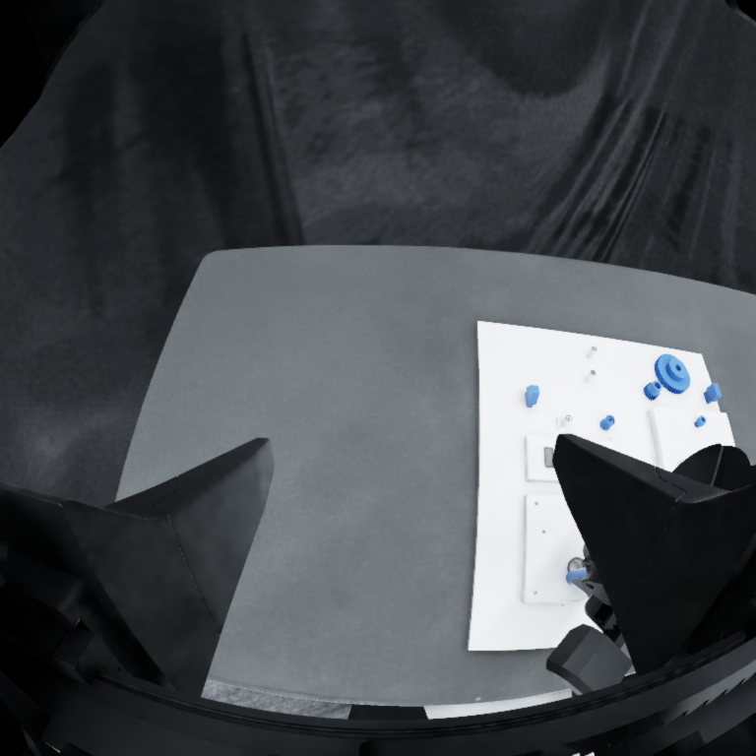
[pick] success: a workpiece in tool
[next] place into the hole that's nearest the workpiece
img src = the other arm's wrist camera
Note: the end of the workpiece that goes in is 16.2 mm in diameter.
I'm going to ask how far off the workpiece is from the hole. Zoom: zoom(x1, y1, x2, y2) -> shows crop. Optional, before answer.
zoom(530, 520, 630, 620)
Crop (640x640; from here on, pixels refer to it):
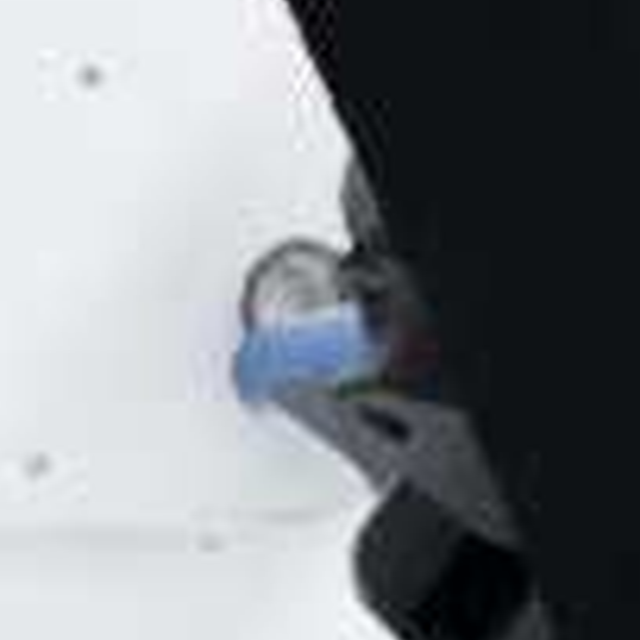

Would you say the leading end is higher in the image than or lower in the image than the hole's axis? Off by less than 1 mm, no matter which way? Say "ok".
lower

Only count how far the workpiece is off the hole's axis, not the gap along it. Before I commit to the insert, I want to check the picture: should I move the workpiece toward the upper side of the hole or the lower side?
Move it toward the upper side in the picture.

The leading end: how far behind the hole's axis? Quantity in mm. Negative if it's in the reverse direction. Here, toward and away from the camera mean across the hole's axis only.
-6.6

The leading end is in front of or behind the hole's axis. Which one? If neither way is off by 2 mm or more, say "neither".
in front

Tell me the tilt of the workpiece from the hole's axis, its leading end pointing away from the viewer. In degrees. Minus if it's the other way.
1

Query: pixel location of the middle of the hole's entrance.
(301, 306)

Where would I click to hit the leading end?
(275, 368)

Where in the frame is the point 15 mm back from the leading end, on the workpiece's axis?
(319, 362)

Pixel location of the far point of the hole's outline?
(347, 296)

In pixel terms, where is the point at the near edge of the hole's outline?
(254, 315)

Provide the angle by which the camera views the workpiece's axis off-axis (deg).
26

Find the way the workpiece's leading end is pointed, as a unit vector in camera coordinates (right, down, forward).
[0.03, 0.52, 0.85]

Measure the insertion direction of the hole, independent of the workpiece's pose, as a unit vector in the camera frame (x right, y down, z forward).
[0.01, 0.53, 0.85]

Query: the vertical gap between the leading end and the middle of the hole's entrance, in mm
1.6

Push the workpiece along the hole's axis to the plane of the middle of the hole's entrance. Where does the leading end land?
(271, 369)

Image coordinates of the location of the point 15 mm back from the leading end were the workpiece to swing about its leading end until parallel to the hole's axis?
(319, 361)
